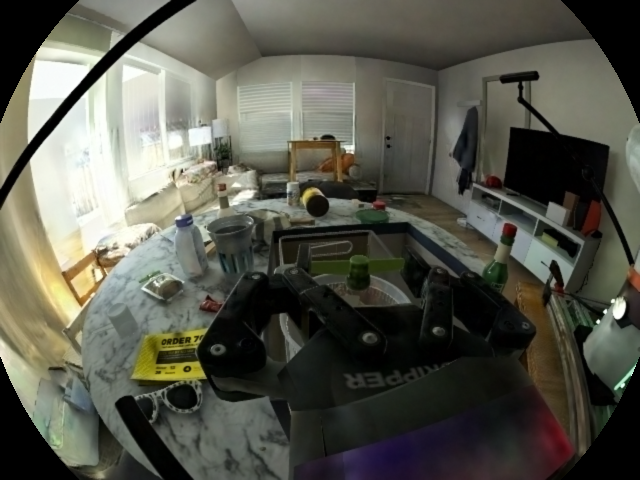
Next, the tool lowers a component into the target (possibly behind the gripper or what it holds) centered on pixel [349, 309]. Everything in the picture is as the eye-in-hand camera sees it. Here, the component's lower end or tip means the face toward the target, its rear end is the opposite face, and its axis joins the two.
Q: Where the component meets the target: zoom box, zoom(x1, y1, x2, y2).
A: zoom(170, 140, 470, 440)
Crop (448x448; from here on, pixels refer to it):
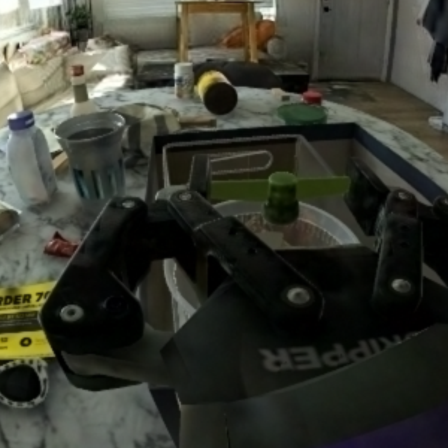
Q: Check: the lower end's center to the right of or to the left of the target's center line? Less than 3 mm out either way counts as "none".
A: right
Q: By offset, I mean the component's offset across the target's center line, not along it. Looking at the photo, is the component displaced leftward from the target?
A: No
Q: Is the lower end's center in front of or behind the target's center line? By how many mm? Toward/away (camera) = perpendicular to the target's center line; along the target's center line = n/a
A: in front, 12 mm
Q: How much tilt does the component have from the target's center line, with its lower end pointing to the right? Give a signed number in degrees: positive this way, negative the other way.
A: 0
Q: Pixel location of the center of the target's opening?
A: [267, 252]
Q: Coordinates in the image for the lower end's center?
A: [279, 216]
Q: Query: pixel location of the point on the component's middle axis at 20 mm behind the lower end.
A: [283, 181]
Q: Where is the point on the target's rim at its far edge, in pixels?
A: [273, 199]
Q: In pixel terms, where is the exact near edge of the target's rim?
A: [257, 333]
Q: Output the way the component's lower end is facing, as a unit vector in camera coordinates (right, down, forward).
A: [0.01, 0.90, 0.44]
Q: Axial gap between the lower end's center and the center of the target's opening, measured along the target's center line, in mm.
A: 35 mm
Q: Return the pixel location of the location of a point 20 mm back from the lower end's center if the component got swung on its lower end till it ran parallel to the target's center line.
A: [283, 181]
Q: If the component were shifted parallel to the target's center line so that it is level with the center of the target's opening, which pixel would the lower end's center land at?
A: [274, 268]
